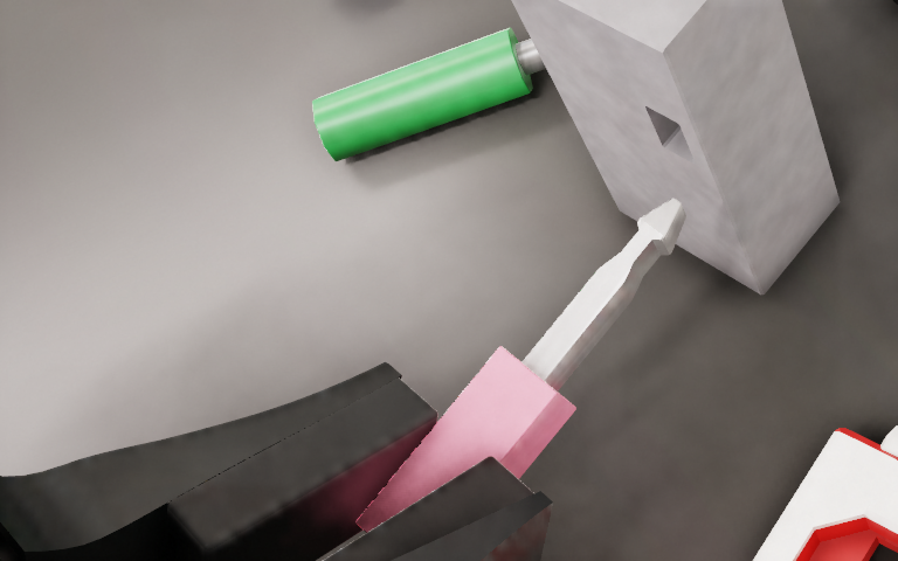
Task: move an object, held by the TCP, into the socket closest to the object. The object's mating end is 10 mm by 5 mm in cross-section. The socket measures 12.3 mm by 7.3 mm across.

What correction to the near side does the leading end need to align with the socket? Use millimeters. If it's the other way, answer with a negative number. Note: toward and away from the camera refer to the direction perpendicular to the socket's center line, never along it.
-4
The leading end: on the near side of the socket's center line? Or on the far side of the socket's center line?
Near side
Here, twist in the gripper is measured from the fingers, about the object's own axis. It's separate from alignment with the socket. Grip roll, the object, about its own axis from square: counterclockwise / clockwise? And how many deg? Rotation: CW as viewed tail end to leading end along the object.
Clockwise, 9.2 degrees
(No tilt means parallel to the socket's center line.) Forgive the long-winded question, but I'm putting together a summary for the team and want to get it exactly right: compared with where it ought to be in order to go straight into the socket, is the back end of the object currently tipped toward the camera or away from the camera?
Away
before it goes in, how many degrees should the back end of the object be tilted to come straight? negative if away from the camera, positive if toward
+8.7°
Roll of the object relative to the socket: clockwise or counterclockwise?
Clockwise
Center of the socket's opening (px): (670, 135)
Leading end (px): (680, 206)
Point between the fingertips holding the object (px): (460, 472)
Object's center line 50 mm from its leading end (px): (480, 448)
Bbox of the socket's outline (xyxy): [644, 105, 696, 165]
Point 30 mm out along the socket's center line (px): (554, 272)
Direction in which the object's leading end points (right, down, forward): [0.64, -0.77, 0.01]
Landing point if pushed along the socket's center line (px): (716, 162)
